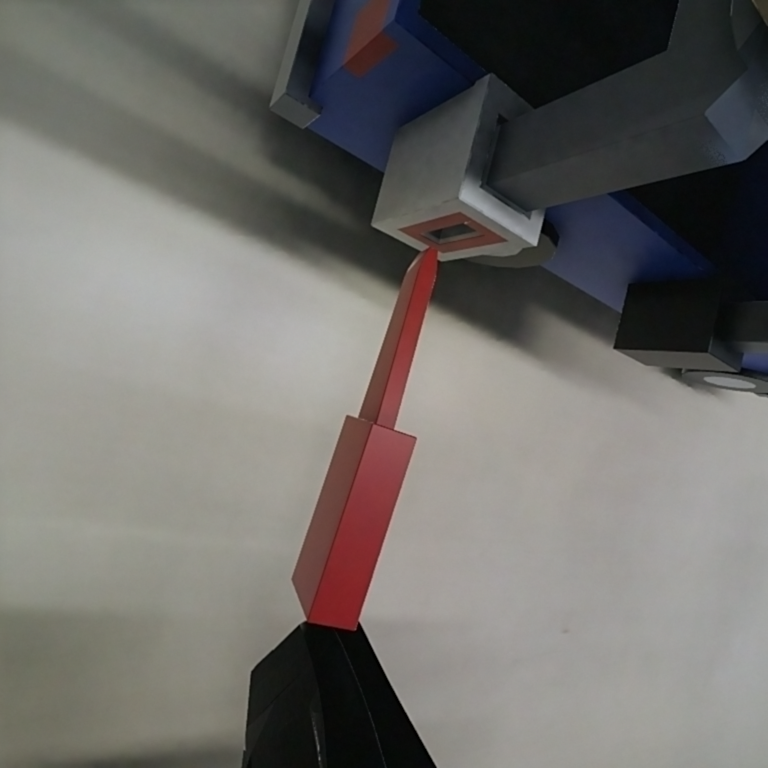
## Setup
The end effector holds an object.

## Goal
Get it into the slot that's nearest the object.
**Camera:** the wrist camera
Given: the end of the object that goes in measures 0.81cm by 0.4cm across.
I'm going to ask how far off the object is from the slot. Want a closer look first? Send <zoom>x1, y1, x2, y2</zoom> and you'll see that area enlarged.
<zoom>300, 150, 560, 410</zoom>
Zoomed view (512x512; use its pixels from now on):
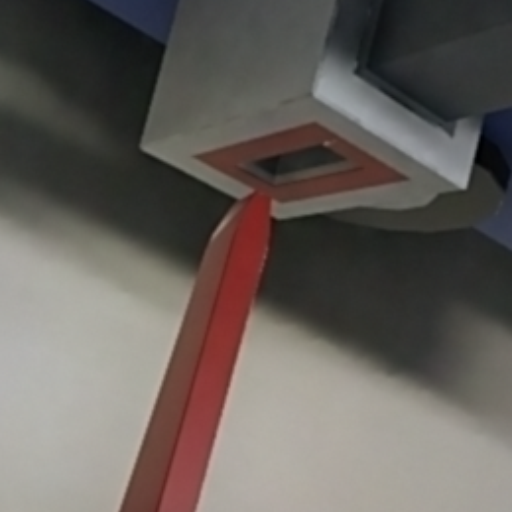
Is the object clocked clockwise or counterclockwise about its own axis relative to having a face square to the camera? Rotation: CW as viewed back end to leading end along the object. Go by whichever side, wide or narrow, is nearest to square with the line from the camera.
Clockwise
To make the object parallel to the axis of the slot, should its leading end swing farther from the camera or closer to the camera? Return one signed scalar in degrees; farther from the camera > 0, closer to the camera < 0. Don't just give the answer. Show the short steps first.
If it were straight, the object would be seen about 72° from end-on
It's seen about 70° from end-on
Its back end leans 72 - 70 = 2° closer to the camera, so its leading end points farther from the camera
Answer: -2
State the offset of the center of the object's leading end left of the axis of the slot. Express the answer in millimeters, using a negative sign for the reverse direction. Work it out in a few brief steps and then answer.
Leading end at [252, 200], slot at [296, 166]
Gap along the axis ≈ 5.8 mm
Pushed straight in, it lands at [266, 147]
Its miss has a component of 33.7 px left
Scale that way ≈ 9.39 px/mm
Offset = 33.7 / 9.39 = 3.6 mm
Answer: 3.6
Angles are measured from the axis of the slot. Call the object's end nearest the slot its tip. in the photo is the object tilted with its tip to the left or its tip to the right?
right
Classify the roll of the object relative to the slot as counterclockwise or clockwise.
Counterclockwise
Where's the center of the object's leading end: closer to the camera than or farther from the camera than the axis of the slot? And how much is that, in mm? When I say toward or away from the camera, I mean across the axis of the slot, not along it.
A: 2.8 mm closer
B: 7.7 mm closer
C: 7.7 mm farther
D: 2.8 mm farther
A
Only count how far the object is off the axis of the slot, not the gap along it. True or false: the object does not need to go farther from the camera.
False
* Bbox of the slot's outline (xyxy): [241, 147, 356, 182]
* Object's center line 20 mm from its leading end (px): [193, 379]
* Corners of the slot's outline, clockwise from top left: [241, 165], [323, 147], [356, 167], [274, 182]
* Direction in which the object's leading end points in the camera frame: [0.31, -0.95, 0.08]
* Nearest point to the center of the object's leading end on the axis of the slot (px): [283, 217]
